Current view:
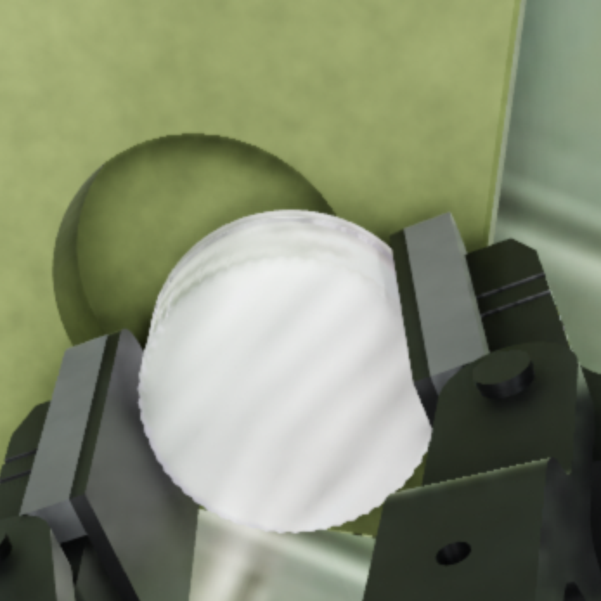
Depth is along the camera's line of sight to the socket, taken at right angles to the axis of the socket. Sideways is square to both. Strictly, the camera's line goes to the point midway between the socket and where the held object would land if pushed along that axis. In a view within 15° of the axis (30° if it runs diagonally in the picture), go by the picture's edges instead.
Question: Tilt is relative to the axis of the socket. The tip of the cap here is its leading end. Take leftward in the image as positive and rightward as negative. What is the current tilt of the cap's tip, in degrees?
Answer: 8.3°
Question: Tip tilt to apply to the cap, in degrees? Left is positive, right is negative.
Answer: -8.3°
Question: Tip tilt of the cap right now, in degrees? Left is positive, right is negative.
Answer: +8.3°
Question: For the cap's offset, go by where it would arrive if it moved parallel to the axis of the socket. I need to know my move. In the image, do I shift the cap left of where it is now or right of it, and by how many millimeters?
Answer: Left of it, 11.8 mm
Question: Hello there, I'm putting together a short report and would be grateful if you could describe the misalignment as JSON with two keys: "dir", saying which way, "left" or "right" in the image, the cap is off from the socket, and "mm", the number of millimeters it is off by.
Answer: {"dir": "right", "mm": 11.8}
